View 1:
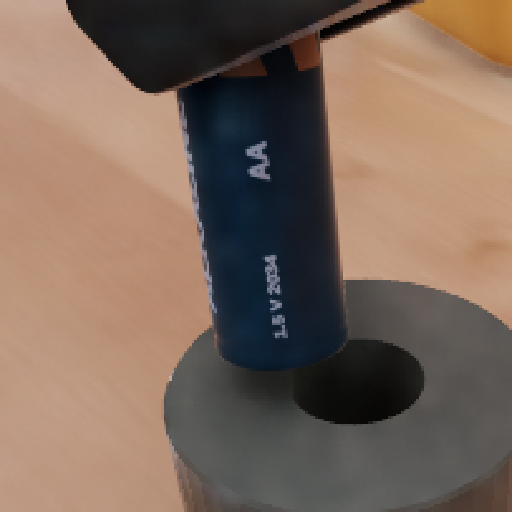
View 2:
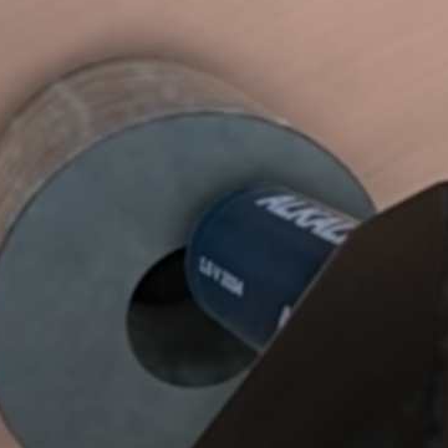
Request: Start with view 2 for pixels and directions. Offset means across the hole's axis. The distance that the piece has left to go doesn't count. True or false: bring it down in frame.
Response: True
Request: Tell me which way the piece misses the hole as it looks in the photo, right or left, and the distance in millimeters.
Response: Right, 4.4 millimeters
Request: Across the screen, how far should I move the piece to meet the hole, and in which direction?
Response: 4.4 mm to the left
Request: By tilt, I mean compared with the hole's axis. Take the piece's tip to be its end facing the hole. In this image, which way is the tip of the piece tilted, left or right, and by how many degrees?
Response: Left, 12 degrees
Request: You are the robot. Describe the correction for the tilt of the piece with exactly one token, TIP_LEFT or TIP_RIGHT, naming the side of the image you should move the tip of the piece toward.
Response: TIP_RIGHT
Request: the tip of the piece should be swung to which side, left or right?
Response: right
